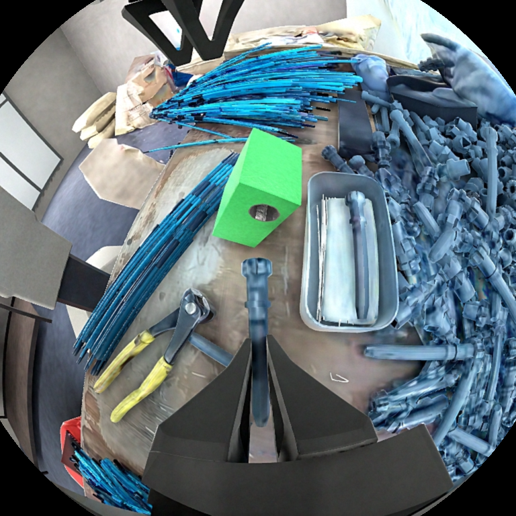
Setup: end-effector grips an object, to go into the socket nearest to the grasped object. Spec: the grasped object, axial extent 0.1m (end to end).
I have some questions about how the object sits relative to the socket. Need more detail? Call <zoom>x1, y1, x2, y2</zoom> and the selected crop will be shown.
<zoom>160, 180, 370, 390</zoom>
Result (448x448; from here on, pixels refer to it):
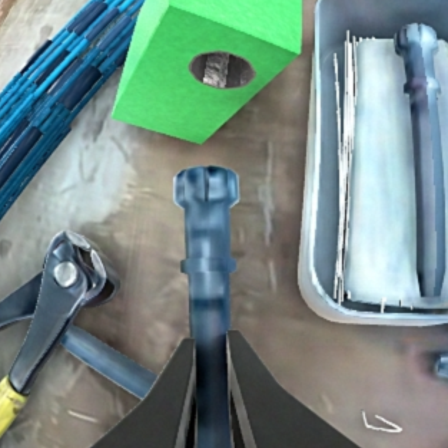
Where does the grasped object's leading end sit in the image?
(205, 172)
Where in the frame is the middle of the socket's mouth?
(221, 71)
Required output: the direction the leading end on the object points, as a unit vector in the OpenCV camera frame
[-0.03, -0.96, 0.28]
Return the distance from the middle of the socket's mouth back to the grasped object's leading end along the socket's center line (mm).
31.0 mm
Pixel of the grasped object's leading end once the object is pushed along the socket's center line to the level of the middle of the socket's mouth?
(219, 78)
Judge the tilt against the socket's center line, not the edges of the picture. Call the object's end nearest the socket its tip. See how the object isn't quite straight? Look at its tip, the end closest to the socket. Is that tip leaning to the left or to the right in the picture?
Left
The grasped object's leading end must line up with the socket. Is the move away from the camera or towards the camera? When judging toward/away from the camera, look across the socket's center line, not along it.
Towards
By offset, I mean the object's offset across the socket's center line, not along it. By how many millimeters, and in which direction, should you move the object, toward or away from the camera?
4.0 mm toward the camera
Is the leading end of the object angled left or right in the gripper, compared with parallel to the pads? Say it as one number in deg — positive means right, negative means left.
0
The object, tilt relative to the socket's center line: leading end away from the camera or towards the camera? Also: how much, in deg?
Towards, 5°
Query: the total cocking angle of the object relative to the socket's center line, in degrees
11°
